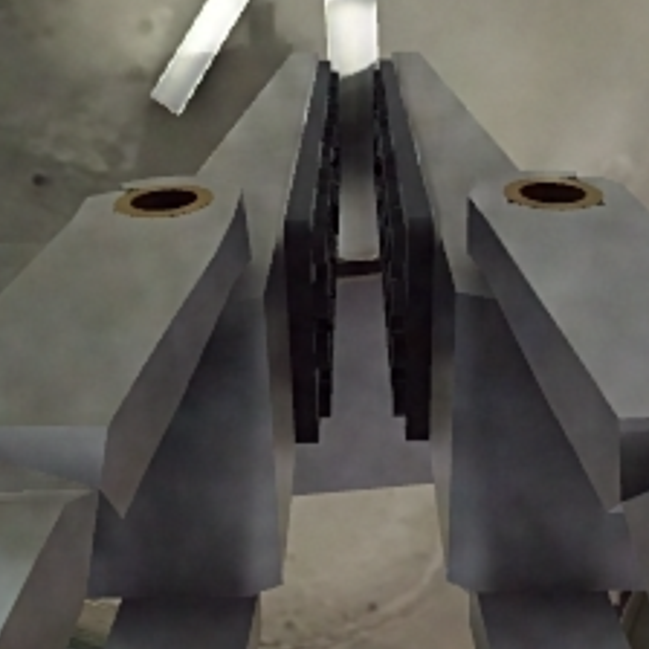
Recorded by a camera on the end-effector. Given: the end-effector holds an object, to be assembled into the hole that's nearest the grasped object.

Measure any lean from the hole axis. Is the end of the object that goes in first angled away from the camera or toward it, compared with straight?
away
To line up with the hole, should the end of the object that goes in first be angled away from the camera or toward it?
toward
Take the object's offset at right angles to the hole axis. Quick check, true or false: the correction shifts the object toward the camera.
False
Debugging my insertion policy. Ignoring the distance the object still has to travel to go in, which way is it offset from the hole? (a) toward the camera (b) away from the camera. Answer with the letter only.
a
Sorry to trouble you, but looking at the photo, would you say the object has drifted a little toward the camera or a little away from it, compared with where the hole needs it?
toward
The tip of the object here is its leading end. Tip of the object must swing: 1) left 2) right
2
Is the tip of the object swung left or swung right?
It's swung left.
